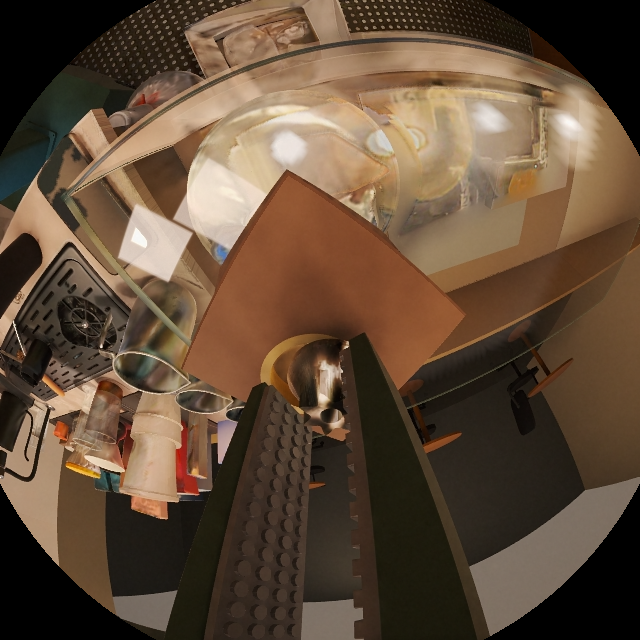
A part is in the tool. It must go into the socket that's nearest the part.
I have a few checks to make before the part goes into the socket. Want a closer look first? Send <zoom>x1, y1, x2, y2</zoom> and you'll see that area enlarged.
<zoom>270, 270, 460, 460</zoom>
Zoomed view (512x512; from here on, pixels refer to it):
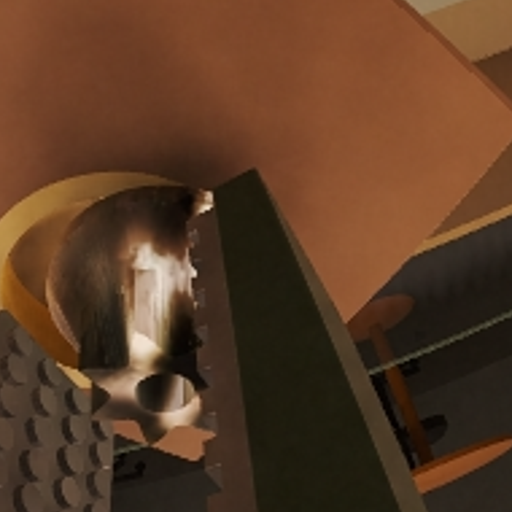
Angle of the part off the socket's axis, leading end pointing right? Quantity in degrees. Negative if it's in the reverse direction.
5.5
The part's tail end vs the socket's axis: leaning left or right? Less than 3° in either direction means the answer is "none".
Left
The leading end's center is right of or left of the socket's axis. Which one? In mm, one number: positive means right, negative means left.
6.0
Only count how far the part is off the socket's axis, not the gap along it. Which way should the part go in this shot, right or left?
It should go left.
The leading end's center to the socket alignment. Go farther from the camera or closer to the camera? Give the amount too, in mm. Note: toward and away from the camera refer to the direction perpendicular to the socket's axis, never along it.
Farther, 4.4 mm
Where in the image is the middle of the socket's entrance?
(114, 294)
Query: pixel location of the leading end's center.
(162, 282)
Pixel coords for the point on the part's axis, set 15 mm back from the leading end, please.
(163, 372)
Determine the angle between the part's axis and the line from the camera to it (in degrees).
38.3°
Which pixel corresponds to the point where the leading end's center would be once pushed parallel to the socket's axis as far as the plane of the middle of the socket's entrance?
(158, 261)
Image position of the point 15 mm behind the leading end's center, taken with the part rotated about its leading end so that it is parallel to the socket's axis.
(177, 371)
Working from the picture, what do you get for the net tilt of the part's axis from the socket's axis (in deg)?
5.5°
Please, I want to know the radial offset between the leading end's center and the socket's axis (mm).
7.5 mm
